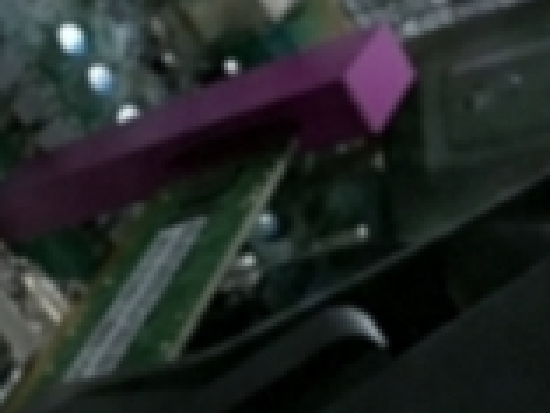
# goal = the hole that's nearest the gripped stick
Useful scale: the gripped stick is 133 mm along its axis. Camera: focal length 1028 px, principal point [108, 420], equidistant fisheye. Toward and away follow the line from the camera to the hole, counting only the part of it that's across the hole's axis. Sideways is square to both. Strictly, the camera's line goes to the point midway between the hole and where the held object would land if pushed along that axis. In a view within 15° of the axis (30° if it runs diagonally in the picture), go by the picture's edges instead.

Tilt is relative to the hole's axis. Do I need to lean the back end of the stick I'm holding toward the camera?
No.

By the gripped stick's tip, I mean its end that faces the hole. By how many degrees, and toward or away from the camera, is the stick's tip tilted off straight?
6 degrees, away from the camera.

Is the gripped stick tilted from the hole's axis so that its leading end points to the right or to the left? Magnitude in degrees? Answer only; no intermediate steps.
Left, 3°

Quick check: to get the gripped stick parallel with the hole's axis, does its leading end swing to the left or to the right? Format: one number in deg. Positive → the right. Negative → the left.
+3

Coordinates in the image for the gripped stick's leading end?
[224, 166]

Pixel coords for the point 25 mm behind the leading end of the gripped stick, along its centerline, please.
[169, 252]

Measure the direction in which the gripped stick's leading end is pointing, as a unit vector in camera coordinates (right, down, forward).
[0.43, -0.71, 0.56]

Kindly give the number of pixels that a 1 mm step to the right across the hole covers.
5.6

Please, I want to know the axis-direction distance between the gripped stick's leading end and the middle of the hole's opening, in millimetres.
5 mm

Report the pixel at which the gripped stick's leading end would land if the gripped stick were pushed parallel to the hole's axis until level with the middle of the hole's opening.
[236, 152]
